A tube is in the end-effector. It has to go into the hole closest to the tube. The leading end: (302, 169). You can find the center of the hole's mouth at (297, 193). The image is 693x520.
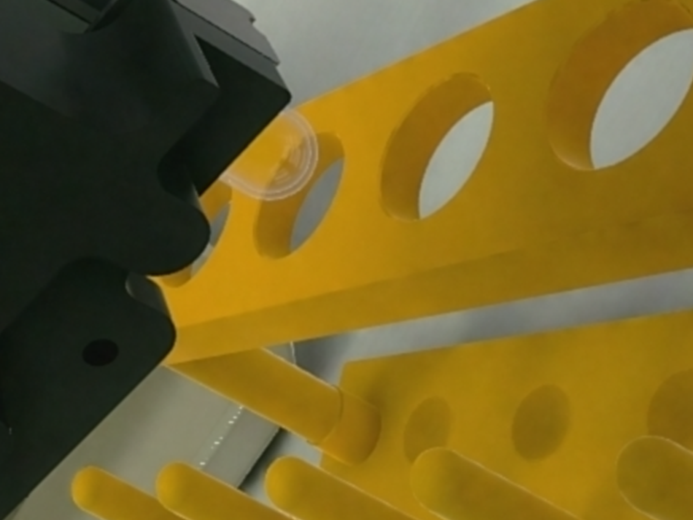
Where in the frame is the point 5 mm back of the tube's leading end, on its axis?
(278, 156)
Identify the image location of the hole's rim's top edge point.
(331, 131)
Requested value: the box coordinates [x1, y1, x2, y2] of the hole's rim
[254, 130, 342, 258]
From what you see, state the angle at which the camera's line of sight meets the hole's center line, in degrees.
64
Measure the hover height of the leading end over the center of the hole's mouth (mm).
3.4
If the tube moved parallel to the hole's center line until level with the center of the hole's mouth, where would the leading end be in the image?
(320, 180)
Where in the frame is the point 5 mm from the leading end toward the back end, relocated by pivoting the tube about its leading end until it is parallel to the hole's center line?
(275, 154)
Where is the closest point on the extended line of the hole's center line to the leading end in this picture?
(279, 183)
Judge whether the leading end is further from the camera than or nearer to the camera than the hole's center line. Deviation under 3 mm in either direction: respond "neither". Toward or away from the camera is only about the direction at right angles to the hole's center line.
Nearer
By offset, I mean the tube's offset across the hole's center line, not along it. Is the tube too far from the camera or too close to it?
Too close to the camera, by 4.6 mm.
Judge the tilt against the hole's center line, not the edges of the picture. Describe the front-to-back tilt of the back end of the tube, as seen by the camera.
Leaning toward the camera
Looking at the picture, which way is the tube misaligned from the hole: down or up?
Up
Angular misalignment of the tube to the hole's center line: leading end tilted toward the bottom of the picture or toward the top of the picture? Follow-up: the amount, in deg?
0°
